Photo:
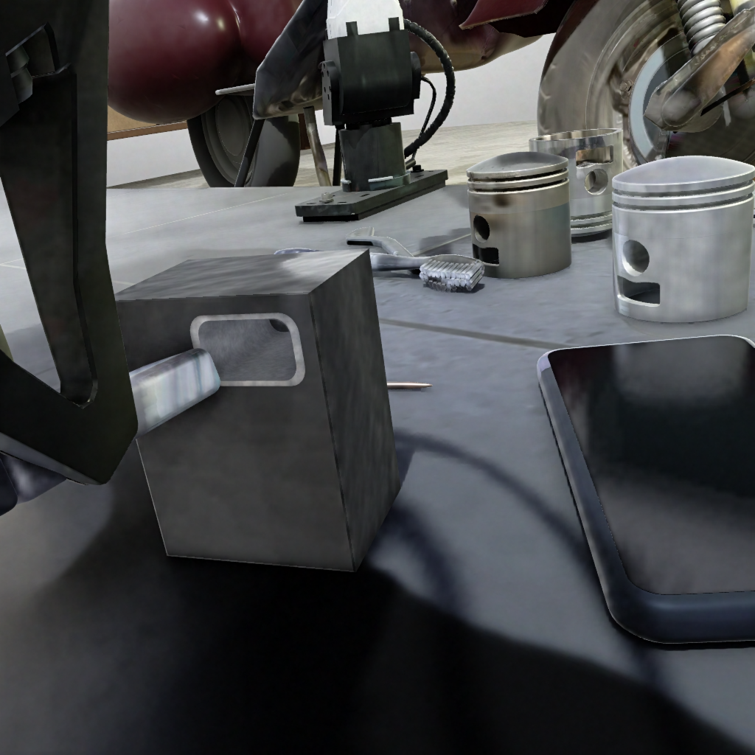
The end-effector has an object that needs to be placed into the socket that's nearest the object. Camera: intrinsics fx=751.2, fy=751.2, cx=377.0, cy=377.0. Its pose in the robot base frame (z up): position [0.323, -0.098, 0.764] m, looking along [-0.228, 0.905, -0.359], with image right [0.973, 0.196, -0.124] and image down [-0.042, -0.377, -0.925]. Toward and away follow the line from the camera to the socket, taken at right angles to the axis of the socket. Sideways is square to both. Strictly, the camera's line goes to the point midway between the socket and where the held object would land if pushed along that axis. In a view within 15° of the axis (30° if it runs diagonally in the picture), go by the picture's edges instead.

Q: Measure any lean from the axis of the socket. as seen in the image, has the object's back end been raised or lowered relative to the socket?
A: it's been raised.

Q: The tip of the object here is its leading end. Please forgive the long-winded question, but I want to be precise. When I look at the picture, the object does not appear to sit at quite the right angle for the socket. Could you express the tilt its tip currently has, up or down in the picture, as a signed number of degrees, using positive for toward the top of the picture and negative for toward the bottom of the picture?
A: -5°

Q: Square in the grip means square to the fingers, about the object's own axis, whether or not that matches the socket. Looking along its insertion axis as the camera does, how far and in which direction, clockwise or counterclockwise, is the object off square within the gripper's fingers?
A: It's 14° counterclockwise off square in the fingers.

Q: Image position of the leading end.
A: [185, 375]

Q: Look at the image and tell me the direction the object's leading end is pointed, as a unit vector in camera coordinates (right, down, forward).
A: [0.31, -0.28, 0.91]

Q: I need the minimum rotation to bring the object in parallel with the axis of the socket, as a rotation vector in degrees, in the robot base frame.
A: [6, -1, 0]

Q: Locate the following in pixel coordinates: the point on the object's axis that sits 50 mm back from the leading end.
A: [27, 456]

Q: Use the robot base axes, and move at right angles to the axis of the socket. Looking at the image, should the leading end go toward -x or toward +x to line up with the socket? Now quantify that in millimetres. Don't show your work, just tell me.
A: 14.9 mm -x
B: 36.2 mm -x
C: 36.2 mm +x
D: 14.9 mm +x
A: D

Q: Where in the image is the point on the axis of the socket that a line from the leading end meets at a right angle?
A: [239, 356]

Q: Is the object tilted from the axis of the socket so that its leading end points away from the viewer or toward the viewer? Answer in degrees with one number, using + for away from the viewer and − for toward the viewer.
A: 3

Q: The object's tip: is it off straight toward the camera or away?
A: Away, by 3°.

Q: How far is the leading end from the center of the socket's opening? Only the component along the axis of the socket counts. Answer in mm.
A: 3.6 mm

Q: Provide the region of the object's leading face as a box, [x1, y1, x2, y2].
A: [149, 347, 222, 403]

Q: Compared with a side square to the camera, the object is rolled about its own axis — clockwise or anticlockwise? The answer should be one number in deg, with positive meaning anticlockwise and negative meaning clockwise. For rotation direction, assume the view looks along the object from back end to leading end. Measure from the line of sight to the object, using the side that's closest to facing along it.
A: -7

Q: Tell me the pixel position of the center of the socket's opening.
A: [246, 350]

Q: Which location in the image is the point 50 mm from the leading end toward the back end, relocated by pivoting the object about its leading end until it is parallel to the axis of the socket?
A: [34, 485]

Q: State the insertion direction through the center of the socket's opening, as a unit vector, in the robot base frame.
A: [0.11, 0.99, 0.00]

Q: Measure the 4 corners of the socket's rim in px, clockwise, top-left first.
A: [195, 321], [288, 318], [299, 380], [208, 380]

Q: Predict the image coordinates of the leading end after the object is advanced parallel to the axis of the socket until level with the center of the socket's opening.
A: [193, 370]

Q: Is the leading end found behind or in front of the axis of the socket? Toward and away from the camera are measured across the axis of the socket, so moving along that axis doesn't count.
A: Behind

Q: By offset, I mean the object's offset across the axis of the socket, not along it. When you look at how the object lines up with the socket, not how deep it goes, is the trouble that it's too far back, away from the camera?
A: Yes

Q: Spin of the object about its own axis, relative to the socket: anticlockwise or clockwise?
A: Anticlockwise
